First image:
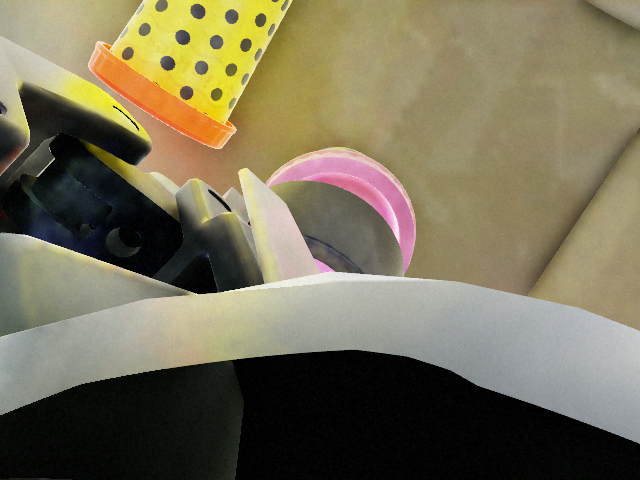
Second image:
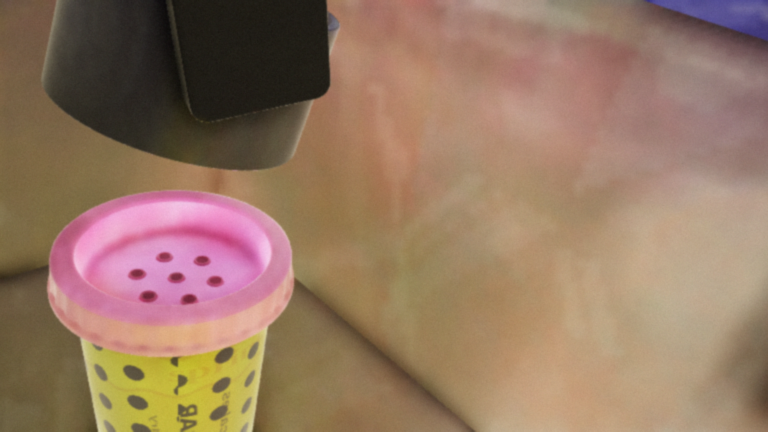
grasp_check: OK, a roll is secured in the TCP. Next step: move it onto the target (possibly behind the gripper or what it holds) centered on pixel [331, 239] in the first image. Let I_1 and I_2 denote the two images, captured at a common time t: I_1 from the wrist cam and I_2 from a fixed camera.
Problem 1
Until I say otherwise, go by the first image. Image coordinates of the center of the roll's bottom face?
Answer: [313, 262]
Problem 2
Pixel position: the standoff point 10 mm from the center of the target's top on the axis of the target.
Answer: [330, 250]
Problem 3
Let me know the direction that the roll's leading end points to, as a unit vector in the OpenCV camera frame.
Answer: [0.24, -0.47, 0.85]
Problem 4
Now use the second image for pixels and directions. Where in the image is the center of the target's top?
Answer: [176, 244]
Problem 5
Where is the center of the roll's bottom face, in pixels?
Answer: [176, 112]
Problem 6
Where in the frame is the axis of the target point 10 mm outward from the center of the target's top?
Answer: [175, 204]
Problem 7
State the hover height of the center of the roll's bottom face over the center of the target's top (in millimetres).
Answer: 33.0 mm
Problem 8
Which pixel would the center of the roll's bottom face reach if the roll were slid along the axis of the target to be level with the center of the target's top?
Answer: [177, 258]
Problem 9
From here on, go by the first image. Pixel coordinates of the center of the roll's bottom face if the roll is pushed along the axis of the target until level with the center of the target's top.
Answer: [321, 225]
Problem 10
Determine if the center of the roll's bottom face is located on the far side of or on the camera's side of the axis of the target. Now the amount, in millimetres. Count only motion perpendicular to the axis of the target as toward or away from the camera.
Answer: camera's side, 3.7 mm
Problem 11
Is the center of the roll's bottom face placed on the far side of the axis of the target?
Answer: no
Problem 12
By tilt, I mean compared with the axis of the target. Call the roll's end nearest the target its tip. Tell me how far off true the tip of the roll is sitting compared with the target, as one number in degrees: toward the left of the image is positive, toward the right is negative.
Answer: -9.0°
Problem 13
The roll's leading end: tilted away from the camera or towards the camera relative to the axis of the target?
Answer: towards
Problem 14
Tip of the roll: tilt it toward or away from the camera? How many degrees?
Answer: Away, 12.4°
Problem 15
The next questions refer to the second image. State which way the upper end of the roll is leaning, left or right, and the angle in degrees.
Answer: Right, 15.0 degrees
